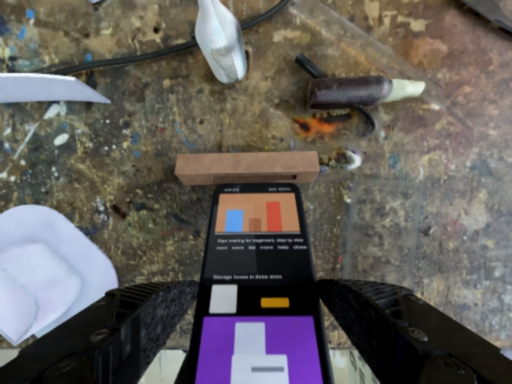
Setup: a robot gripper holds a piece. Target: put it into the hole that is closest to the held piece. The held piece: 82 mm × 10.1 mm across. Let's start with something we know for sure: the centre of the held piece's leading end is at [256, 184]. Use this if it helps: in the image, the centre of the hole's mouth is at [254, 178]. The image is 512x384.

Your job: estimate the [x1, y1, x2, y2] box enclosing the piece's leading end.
[220, 181, 293, 188]
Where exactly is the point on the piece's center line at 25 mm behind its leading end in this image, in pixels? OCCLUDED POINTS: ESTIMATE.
[257, 207]
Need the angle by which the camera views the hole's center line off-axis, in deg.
64
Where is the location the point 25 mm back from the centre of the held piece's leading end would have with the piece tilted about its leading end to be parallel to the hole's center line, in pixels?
[257, 209]
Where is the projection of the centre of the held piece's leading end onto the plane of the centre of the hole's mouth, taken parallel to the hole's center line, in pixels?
[256, 178]
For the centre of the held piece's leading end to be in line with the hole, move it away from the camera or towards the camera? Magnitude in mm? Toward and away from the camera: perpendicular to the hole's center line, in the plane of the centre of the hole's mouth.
Hard to tell from this view: probably between 2.0 mm towards and 7.0 mm away. A closer look or another angle would help.
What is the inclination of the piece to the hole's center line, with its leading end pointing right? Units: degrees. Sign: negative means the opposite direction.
0
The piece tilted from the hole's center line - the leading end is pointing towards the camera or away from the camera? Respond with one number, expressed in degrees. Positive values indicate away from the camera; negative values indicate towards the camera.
12
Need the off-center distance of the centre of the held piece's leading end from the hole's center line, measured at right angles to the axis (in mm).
2.6
